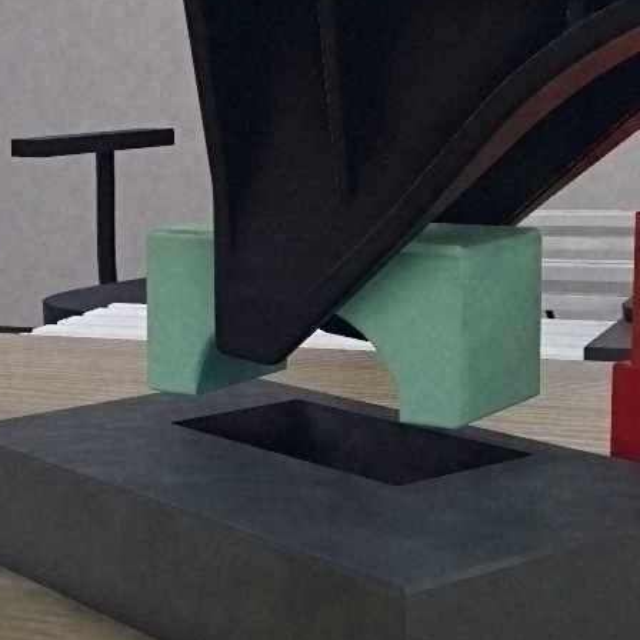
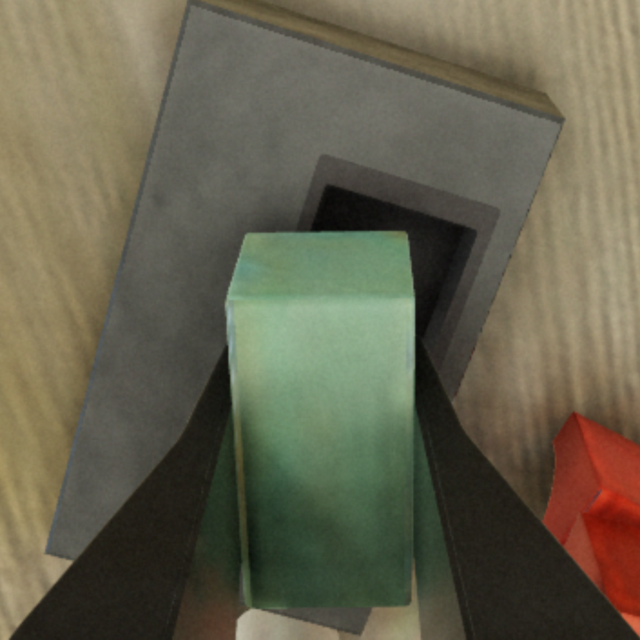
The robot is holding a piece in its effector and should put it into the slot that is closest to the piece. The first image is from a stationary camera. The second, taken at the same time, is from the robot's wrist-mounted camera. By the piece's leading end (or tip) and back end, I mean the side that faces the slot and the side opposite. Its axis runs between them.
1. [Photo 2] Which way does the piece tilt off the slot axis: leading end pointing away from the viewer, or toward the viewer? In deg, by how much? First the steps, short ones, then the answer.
If it were straight, the piece would be seen about 29° from end-on
It's seen about 29° from end-on
Its back end leans 29 - 29 = 0°
So: 0°
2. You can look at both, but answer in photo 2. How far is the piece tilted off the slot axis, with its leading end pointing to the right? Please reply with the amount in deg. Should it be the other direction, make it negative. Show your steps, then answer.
Leading end at (330, 377)
20 mm back along its center line: (326, 435)
If it were straight, that would be at (325, 434)
The difference has a component of 1.0 px to the right
At about 5.77 px/mm, that's 1.0 / 5.77 = 0.2 mm
Its back end leans asin(0.2 / 20) = 1° that way, so its leading end points to the left
So: -1
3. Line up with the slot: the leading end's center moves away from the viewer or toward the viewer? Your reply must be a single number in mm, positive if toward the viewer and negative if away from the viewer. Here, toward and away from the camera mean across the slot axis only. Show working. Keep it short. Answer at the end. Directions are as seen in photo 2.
Photo 2: leading end at (330, 377), slot at (354, 345)
Photo 1: leading end at (338, 393), slot at (341, 437)
Let g be the gap along the axis, d the offset away from photo 2's camera, and s the offset to the right in photo 2
s ≈ -4.3 mm
In photo 2 it looks 6.2 mm out along the axis: 0.45 g + 0.89 d + 0.02 s = 6.2
In photo 1 it looks 7.6 mm out along the axis: 0.97 g - 0.13 d + 0.19 s = 7.6
Solving: g = 9.0 mm, d = 2.5 mm
So: +2.5
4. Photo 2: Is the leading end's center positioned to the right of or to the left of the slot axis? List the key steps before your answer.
Leading end at (330, 377), slot at (354, 345)
Gap along the axis ≈ 9.0 mm
Pushed straight in, it lands at (332, 355)
Its miss has a component of 21.6 px to the left
Scale that way ≈ 4.98 px/mm
Offset = 21.6 / 4.98 = 4.3 mm
So: left
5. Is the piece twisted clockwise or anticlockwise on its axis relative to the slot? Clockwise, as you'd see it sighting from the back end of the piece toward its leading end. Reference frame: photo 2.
anticlockwise
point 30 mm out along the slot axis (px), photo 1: (338, 267)
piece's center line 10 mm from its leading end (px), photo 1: (338, 336)
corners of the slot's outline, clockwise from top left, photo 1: (168, 422), (297, 398), (536, 454), (397, 486)
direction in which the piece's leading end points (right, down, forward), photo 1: [0.03, 0.98, 0.19]
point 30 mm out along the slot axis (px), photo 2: (350, 426)
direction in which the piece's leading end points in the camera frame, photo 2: [-0.01, -0.33, 0.94]
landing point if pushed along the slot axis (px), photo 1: (339, 444)
